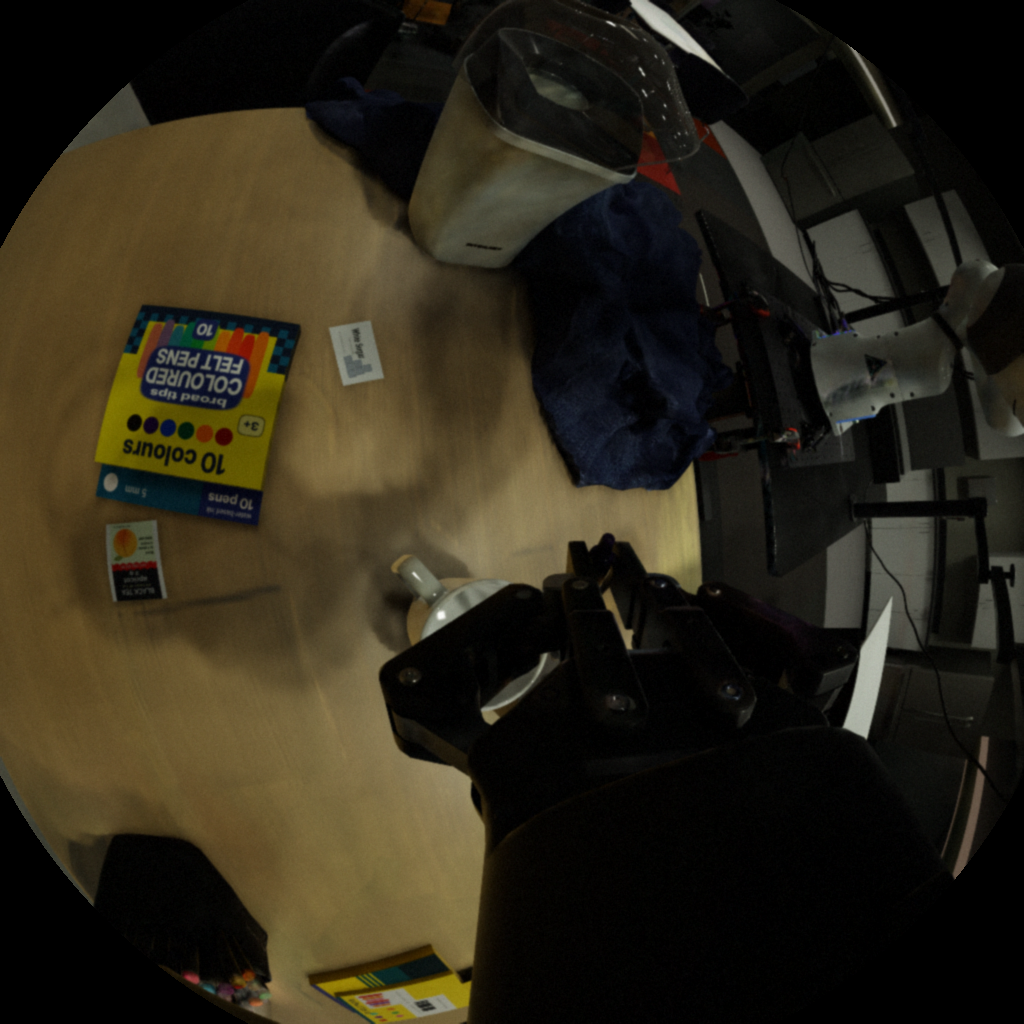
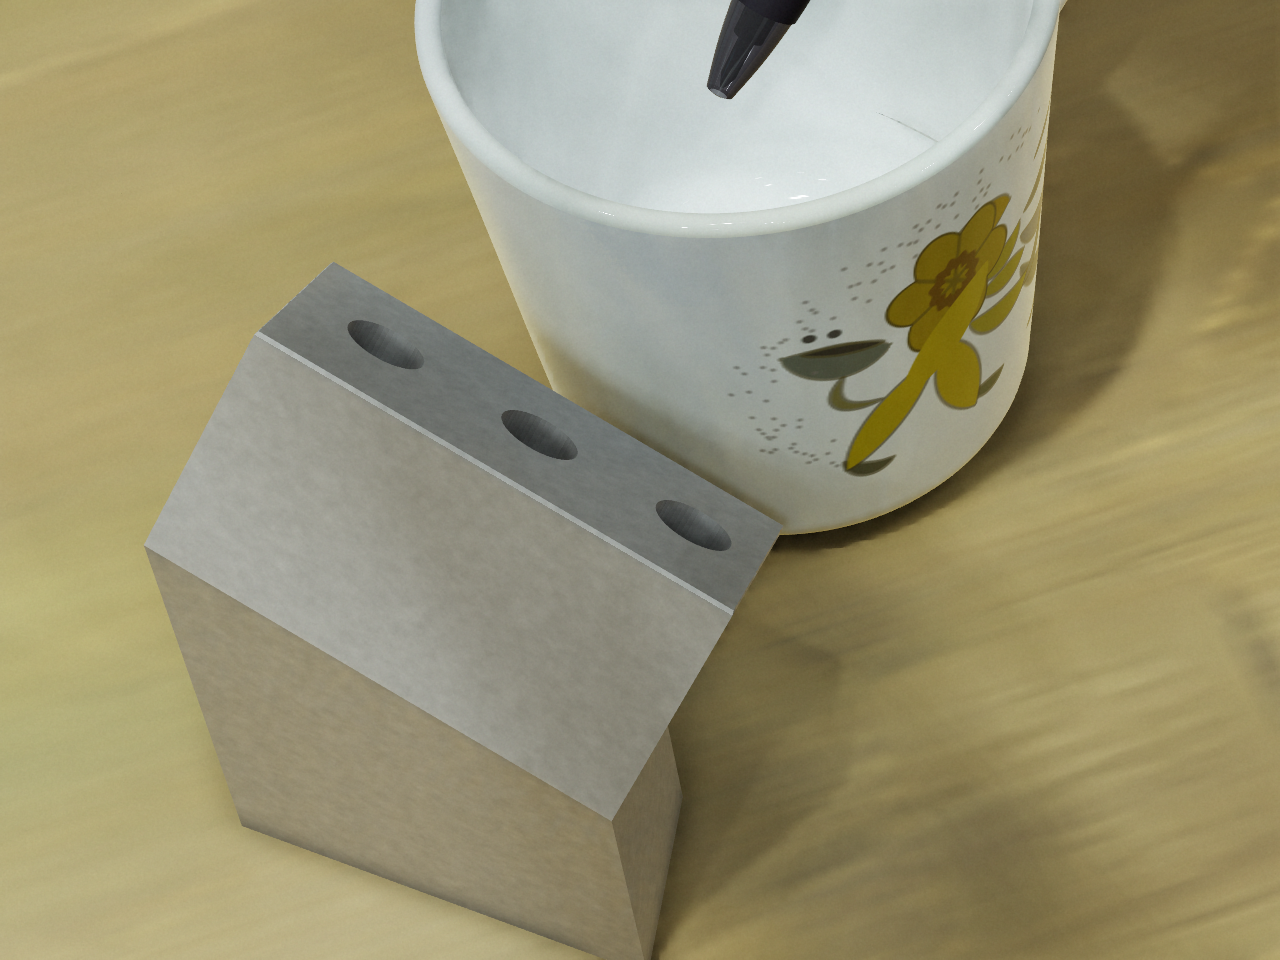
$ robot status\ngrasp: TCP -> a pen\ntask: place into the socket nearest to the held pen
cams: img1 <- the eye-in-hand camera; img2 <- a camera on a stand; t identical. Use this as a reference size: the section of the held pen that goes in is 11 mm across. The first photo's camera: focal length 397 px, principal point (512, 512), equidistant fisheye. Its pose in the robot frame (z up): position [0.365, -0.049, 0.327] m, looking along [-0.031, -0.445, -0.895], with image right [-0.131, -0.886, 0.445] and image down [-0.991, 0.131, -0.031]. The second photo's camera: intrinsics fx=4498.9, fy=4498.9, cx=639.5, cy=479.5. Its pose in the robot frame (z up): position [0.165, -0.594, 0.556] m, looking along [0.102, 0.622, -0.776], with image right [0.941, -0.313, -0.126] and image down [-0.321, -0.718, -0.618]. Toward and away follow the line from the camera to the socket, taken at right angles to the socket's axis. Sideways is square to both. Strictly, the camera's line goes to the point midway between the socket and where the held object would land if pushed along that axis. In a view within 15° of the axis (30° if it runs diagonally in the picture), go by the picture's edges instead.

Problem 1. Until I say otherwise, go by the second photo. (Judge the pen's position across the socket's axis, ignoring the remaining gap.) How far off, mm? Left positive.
1.4 mm
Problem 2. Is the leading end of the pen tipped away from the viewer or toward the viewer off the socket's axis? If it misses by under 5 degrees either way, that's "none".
none
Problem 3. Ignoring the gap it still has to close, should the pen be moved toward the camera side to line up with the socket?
Yes
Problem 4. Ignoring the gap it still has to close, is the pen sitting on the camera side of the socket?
No
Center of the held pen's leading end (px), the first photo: (554, 658)
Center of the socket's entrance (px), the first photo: (548, 680)
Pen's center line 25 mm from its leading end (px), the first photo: (560, 646)
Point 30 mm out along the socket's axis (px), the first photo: (554, 669)
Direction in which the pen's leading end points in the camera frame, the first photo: [-0.06, 0.63, 0.78]
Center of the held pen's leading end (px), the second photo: (718, 93)
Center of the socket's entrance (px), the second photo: (539, 434)
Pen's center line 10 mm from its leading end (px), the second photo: (751, 31)
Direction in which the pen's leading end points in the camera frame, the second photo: [-0.44, 0.82, 0.38]
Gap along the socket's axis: 55.5 mm
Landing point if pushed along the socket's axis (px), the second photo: (535, 422)
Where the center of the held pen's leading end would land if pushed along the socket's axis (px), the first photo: (544, 680)
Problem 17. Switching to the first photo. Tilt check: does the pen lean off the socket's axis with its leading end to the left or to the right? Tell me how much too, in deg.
1 degree left
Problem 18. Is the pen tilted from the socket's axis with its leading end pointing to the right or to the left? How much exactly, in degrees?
1 degree left
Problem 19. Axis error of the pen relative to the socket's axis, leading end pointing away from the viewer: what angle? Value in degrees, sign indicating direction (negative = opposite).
1
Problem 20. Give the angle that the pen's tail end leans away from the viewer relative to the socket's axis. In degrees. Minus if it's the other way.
-1
